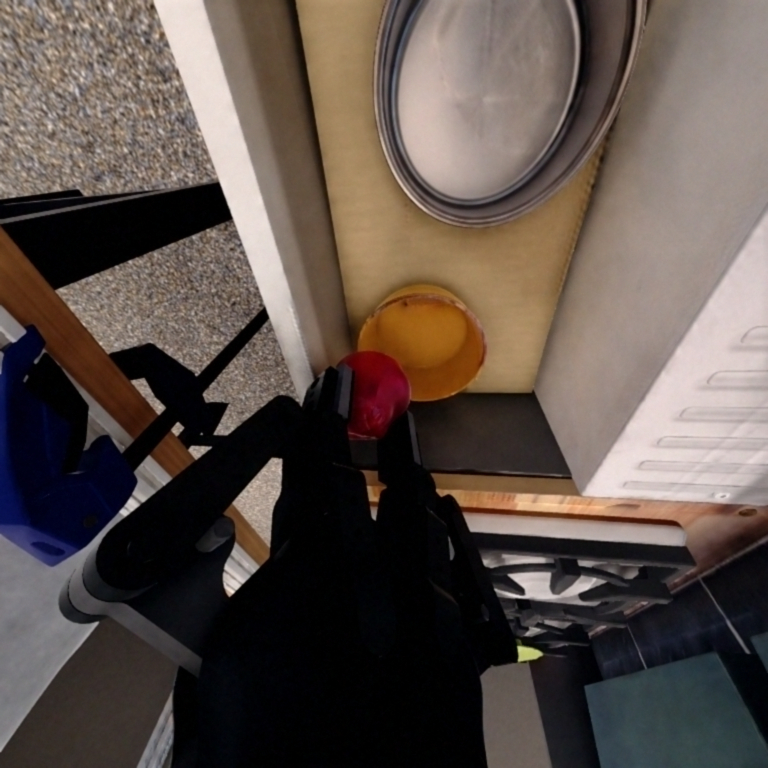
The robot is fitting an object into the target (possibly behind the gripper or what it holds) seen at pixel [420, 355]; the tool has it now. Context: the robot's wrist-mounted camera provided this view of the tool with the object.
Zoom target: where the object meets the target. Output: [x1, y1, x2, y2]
[200, 190, 570, 560]
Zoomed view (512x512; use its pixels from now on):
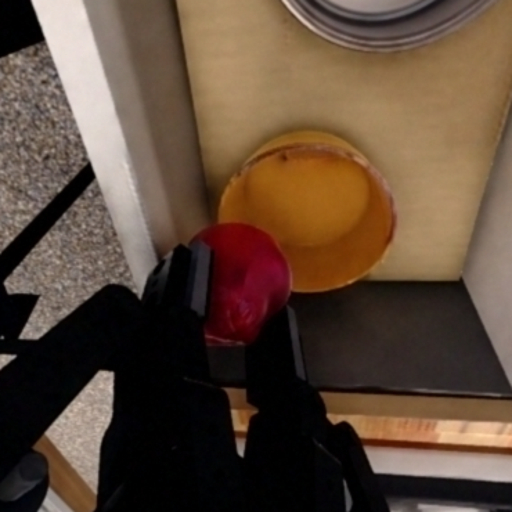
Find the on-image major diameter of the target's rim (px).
171 px
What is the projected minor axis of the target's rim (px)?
141 px
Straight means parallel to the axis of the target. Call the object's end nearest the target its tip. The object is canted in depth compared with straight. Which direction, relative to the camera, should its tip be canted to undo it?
Toward the camera
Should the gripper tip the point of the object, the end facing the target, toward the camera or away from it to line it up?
Toward the camera
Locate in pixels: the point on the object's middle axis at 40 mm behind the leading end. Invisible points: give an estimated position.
[218, 330]
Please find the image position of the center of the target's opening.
[305, 228]
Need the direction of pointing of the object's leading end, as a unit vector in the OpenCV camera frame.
[0.11, -0.57, 0.82]
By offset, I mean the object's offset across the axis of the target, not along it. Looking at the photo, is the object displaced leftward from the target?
Yes
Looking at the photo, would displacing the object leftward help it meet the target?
No
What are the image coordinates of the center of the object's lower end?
[235, 264]
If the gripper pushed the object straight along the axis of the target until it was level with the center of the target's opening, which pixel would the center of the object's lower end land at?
[243, 229]
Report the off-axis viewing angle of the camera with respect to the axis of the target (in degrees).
34°
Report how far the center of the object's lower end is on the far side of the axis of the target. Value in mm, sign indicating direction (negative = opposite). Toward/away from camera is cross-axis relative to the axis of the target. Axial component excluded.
4.2
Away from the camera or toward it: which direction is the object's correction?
Toward the camera.
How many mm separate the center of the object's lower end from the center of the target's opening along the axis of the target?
27.0 mm
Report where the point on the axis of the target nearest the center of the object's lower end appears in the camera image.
[304, 265]
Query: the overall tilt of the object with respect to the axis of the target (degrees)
5°
